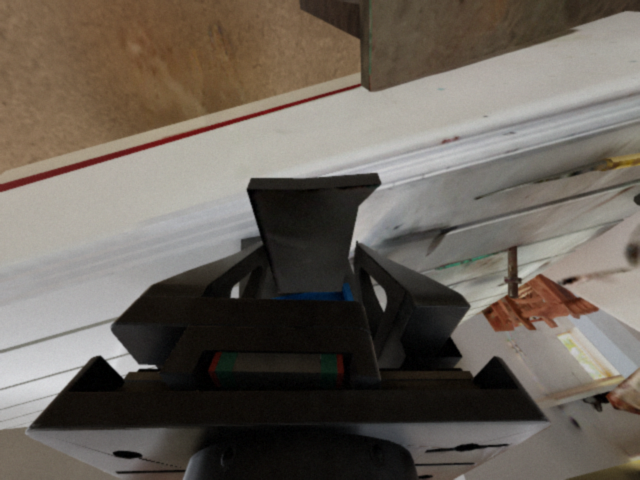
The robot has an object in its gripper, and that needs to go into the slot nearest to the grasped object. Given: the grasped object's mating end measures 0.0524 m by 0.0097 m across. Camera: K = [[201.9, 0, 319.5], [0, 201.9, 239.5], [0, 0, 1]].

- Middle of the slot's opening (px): (310, 300)
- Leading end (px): (309, 287)
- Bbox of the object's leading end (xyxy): [277, 281, 341, 293]
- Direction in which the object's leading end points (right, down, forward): [0.03, 0.67, 0.74]
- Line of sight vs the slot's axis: 22°
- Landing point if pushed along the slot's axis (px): (309, 287)
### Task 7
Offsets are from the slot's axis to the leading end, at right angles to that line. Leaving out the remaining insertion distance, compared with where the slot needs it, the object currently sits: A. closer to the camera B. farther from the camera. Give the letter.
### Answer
B
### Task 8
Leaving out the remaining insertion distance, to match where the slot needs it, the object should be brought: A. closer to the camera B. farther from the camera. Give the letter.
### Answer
A
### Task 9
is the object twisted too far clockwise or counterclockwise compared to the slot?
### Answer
clockwise
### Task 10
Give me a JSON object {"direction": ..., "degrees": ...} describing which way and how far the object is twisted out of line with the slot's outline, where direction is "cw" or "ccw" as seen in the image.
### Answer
{"direction": "cw", "degrees": 11}
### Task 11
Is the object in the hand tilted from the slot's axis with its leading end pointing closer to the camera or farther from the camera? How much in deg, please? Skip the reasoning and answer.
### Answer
Closer, 4°
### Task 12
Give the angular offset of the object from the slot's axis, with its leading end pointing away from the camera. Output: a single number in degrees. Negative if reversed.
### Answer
-4
